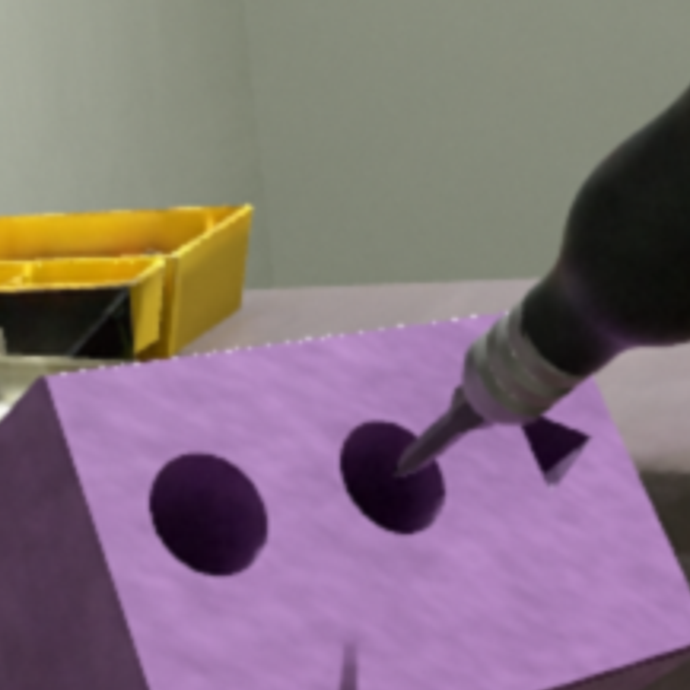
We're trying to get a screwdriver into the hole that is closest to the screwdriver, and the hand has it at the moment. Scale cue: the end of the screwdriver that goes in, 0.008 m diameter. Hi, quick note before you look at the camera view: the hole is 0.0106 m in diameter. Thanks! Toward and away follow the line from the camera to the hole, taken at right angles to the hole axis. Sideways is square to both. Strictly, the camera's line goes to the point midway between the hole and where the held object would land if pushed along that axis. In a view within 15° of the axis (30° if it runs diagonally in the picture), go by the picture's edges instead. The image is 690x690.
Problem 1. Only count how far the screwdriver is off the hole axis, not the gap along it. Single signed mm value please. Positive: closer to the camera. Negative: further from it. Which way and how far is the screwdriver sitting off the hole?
5.6
